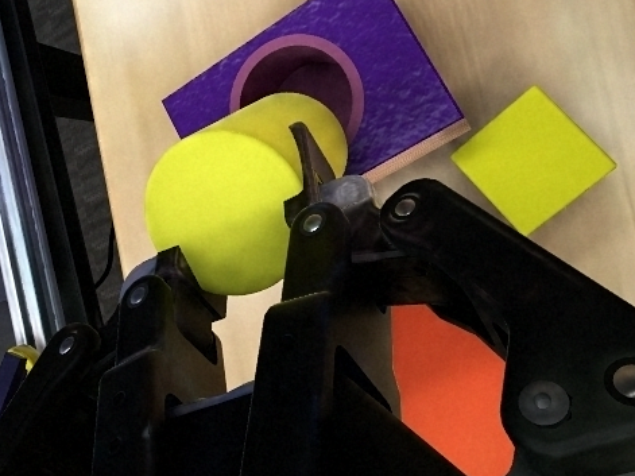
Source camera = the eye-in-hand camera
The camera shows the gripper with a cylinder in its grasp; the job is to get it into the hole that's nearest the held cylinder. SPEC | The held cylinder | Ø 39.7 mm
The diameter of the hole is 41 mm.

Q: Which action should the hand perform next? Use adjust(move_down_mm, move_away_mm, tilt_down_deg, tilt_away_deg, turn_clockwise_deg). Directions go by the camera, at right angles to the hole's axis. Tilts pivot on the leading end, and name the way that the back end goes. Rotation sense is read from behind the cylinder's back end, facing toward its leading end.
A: adjust(-15.9, 4.3, -12, 9, 0)
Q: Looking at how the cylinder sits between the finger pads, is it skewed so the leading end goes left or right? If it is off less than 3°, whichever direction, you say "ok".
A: ok
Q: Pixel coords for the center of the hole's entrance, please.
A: [294, 104]
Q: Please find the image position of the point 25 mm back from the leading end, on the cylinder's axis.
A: [272, 166]
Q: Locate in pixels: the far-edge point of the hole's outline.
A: [241, 92]
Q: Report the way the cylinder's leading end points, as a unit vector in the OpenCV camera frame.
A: [0.27, -0.23, 0.93]
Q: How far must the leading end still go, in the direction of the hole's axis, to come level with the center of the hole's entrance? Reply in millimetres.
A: 6 mm
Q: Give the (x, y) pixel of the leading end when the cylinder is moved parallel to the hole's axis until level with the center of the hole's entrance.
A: [294, 151]
